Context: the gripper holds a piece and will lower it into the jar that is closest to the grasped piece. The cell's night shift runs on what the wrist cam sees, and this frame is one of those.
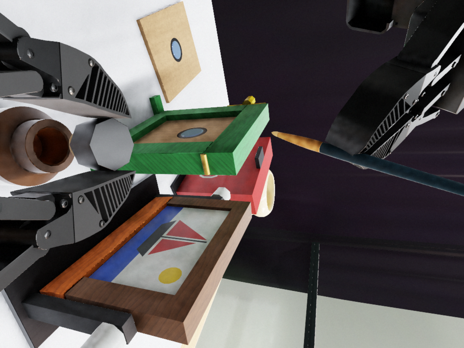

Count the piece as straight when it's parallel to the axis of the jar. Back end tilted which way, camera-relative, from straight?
Toward the camera.
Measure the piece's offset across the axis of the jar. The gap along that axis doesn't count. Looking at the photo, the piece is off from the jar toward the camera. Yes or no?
No
